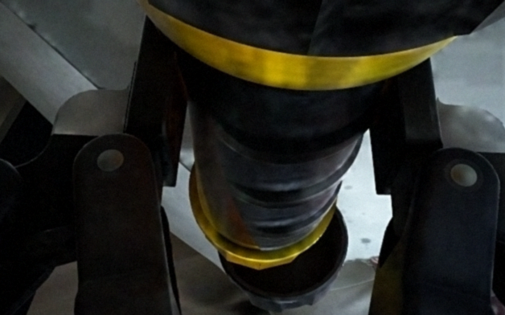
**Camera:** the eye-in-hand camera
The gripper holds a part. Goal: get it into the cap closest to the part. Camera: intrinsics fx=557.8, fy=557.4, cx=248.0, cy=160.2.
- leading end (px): (259,209)
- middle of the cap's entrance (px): (281,235)
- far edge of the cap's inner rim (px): (277,183)
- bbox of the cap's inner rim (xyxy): [222, 184, 341, 292]
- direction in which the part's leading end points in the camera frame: [-0.03, 0.38, 0.92]
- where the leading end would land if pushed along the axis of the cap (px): (261,225)
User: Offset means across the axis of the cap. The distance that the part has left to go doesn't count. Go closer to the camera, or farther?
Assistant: Closer.
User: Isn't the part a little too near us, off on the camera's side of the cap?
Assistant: No
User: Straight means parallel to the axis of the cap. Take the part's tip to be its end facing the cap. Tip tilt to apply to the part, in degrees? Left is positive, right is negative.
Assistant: -5°
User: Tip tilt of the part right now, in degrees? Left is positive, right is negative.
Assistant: +5°
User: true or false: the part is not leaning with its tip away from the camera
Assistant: false
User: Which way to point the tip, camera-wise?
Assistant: Toward the camera.
